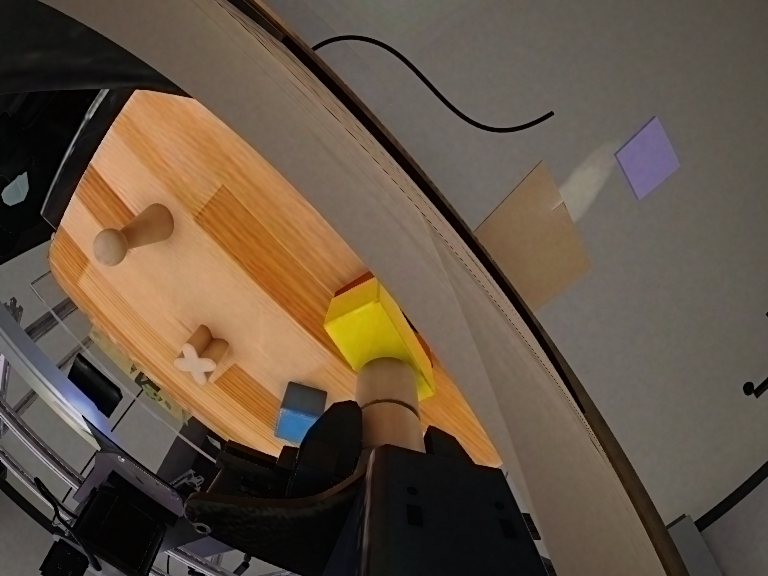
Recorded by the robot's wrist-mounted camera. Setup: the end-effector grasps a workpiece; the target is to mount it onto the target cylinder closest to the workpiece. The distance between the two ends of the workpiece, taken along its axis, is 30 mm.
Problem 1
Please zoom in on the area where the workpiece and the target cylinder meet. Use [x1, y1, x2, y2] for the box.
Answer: [320, 360, 450, 490]
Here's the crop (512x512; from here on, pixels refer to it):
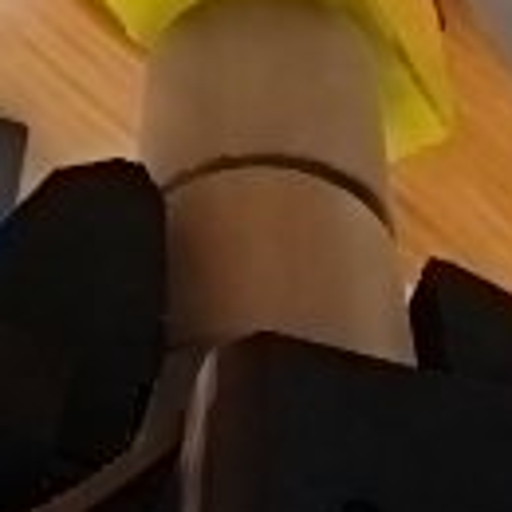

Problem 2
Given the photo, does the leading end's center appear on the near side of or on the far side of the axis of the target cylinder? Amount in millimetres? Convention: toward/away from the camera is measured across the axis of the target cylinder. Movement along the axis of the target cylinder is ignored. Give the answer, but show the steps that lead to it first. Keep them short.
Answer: Leading end at (260, 287), target cylinder at (262, 251)
Gap along the axis ≈ 5.2 mm
Pushed straight on, it lands at (260, 252)
Its miss has a component of 0.7 px to the far side
Scale that way ≈ 6.56 px/mm
Offset = 0.7 / 6.56 = 0.1 mm
Answer: far side, 0.1 mm

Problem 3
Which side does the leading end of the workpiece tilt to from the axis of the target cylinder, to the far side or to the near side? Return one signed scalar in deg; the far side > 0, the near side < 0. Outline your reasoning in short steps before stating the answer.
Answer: Leading end at (260, 287)
10 mm back along its center line: (260, 340)
If it were straight, that would be at (261, 359)
The difference has a component of 16.4 px to the near side
At about 6.56 px/mm, that's 16.4 / 6.56 = 2.5 mm
Its tail end leans asin(2.5 / 10) = 14° that way, so its leading end points to the far side
Answer: 14
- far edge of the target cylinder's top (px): (262, 339)
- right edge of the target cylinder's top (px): (398, 249)
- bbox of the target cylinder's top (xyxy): [126, 152, 397, 339]
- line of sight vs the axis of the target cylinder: 45 deg
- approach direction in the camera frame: [0.00, -0.41, 0.91]
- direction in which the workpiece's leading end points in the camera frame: [0.01, -0.16, 0.99]
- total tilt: 15 deg
